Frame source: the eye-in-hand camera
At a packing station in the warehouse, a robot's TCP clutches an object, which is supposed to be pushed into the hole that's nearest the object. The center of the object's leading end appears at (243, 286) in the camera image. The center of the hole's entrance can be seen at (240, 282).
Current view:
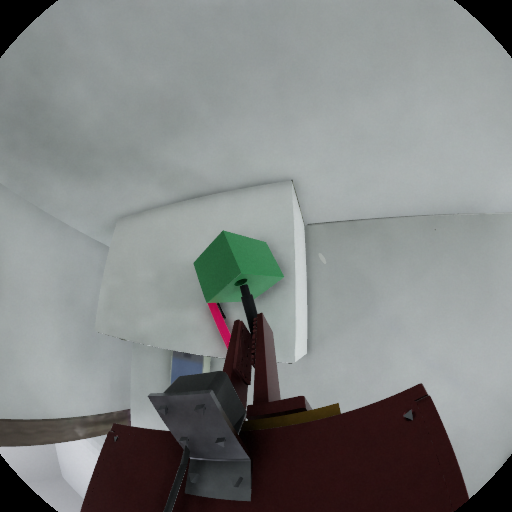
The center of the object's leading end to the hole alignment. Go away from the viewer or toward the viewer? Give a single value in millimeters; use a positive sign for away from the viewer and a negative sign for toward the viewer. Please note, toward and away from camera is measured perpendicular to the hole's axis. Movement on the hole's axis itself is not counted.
-2.1

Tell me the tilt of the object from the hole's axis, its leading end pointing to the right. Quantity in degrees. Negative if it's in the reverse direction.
8
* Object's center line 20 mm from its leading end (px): (250, 309)
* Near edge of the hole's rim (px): (239, 279)
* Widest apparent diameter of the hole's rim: 14 px
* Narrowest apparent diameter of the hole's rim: 5 px
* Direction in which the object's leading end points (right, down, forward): [-0.27, -0.87, 0.42]
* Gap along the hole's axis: 3.1 mm
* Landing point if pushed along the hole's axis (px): (242, 282)
